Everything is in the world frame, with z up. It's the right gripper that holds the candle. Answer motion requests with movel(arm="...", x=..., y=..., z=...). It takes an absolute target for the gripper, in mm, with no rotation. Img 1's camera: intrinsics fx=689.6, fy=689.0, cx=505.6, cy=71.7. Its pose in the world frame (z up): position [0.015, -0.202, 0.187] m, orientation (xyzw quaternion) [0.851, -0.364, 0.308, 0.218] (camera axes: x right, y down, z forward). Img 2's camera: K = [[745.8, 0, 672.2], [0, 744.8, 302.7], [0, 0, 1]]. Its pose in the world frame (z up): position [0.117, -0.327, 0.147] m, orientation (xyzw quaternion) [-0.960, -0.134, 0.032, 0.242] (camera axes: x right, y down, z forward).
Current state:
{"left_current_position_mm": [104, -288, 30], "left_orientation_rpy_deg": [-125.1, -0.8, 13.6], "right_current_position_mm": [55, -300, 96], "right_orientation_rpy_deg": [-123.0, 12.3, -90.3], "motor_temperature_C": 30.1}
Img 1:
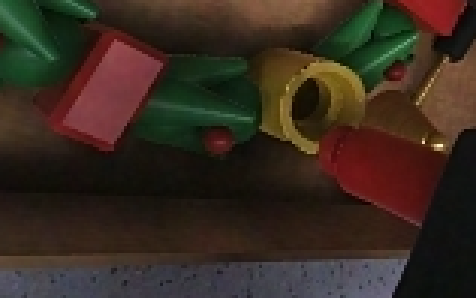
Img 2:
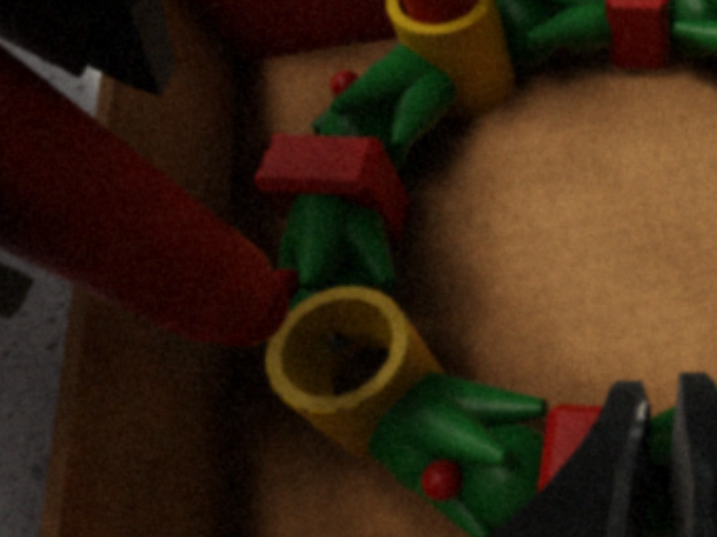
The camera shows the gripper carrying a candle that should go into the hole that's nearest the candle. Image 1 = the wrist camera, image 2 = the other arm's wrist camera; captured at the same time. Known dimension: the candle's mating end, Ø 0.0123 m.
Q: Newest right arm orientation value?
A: [-123.0, 12.3, -90.3]

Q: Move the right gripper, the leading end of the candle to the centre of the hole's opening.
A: movel(arm="right", x=63, y=-298, z=83)

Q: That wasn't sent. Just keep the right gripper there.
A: movel(arm="right", x=55, y=-300, z=96)
